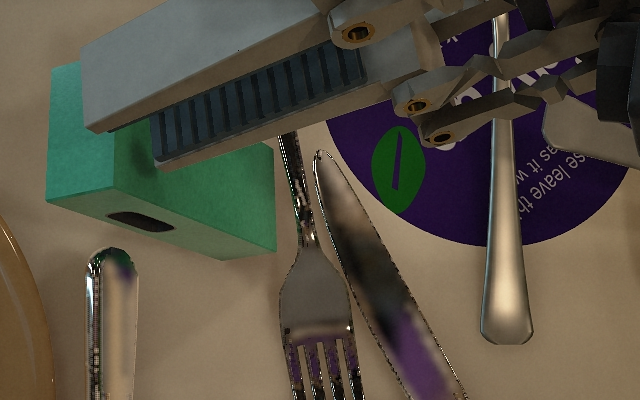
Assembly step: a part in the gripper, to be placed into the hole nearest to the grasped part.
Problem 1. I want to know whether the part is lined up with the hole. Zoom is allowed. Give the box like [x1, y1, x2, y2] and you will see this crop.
[0, 90, 310, 400]
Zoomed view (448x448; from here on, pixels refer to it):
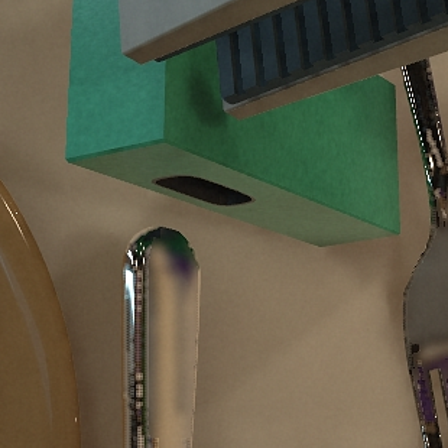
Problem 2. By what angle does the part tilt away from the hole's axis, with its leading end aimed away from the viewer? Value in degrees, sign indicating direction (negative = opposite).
-1
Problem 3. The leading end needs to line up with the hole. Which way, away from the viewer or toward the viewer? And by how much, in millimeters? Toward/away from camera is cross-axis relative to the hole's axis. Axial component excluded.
2.6 mm toward
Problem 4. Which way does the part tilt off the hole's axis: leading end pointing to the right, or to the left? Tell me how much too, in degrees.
0 deg
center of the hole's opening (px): (206, 191)
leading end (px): (164, 229)
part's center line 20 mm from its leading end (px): (161, 335)
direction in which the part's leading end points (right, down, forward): [-0.04, -0.96, 0.27]
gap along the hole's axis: 7.0 mm
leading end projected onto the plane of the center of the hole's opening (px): (165, 194)
